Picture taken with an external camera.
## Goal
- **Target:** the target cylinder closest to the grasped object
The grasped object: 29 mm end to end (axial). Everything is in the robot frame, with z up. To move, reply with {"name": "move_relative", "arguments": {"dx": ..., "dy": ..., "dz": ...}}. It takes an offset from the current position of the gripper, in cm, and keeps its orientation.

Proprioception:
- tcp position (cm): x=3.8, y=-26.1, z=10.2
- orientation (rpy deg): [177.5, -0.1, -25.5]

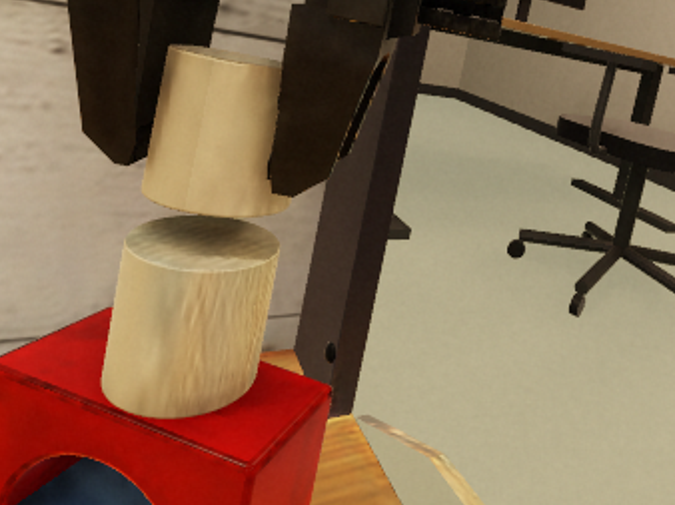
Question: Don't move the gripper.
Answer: {"name": "move_relative", "arguments": {"dx": 0.0, "dy": 0.0, "dz": 0.0}}

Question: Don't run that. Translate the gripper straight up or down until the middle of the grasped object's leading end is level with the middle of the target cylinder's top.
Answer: {"name": "move_relative", "arguments": {"dx": 0.0, "dy": 0.0, "dz": -0.7}}
